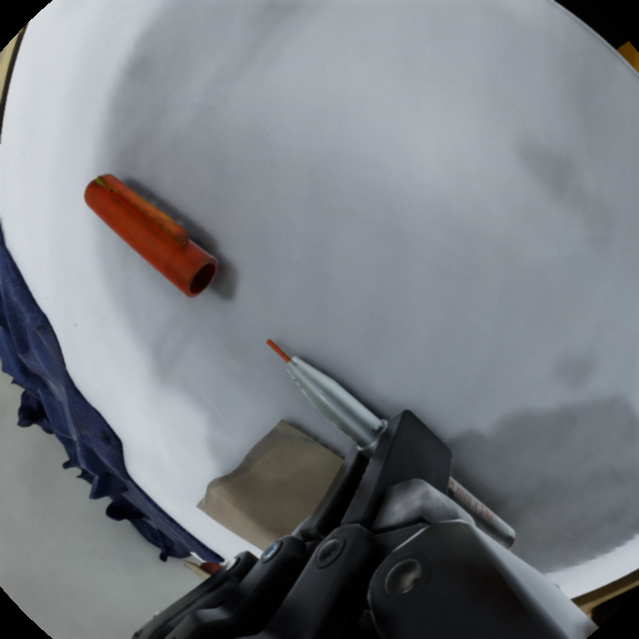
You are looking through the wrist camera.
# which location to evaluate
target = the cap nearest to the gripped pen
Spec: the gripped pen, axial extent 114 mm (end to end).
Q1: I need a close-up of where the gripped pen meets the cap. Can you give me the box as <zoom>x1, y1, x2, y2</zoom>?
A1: <zoom>140, 230, 360, 450</zoom>
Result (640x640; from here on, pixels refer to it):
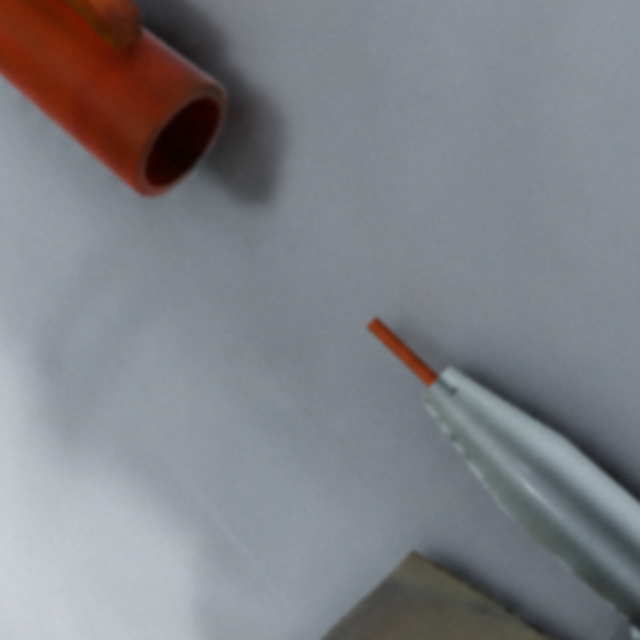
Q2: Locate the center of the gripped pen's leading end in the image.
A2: [371, 322]
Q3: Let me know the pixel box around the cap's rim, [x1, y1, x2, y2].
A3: [145, 97, 219, 187]
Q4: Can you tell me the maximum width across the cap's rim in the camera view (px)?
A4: 106 px
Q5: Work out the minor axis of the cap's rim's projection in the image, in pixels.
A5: 46 px
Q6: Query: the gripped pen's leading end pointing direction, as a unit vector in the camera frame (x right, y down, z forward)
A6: [-0.73, -0.67, 0.07]
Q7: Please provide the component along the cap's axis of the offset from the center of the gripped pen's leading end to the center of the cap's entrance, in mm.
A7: 22.7 mm
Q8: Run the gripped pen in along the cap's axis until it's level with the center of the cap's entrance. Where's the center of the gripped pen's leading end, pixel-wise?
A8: [191, 183]
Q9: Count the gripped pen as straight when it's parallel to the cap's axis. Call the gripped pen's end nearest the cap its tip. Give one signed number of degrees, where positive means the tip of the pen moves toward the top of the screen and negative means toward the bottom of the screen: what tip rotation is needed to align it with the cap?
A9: -7
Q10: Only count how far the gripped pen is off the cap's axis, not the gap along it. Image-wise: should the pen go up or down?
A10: Up
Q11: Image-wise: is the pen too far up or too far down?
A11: Too far down
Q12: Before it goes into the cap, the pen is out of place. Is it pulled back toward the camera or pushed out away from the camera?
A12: Pushed out
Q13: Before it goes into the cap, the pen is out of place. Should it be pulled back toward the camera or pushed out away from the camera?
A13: Pulled back
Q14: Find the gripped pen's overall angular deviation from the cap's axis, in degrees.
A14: 7 degrees
